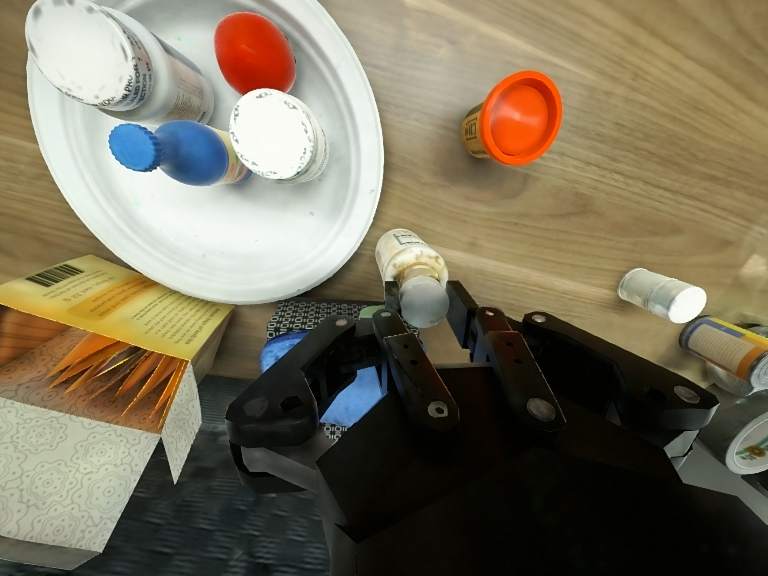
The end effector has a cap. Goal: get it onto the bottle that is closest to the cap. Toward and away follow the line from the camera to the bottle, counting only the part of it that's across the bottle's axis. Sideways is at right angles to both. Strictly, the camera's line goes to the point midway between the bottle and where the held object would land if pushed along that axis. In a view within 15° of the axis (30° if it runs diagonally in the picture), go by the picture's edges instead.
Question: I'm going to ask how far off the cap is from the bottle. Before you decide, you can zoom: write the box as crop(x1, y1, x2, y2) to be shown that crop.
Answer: crop(360, 240, 460, 340)
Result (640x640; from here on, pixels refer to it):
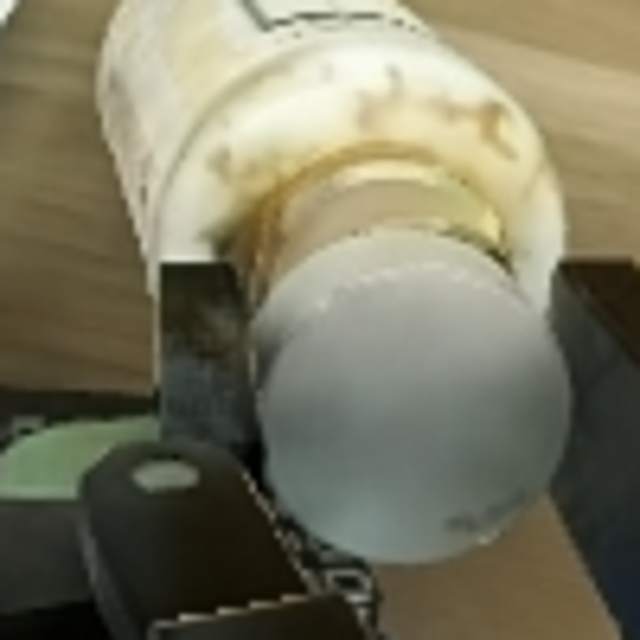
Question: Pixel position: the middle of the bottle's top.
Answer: (410, 329)
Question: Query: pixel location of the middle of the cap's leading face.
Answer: (391, 377)
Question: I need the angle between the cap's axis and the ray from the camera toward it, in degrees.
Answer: 22
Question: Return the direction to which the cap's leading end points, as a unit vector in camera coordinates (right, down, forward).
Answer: [-0.06, -0.30, 0.95]
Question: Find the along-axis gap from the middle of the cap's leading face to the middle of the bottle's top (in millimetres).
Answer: 4.3
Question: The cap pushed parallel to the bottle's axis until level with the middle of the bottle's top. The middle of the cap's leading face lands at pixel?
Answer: (380, 358)
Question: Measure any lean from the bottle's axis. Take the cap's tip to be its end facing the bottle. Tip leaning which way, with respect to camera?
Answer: Away from the camera.
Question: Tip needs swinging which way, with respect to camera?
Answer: Toward the camera.
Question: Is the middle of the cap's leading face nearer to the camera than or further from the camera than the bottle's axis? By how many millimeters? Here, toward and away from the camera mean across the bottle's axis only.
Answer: 1.0 mm further
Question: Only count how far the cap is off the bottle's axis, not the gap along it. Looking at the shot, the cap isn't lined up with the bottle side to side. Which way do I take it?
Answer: Right
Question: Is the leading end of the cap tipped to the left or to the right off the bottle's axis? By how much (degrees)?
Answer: 0 degrees
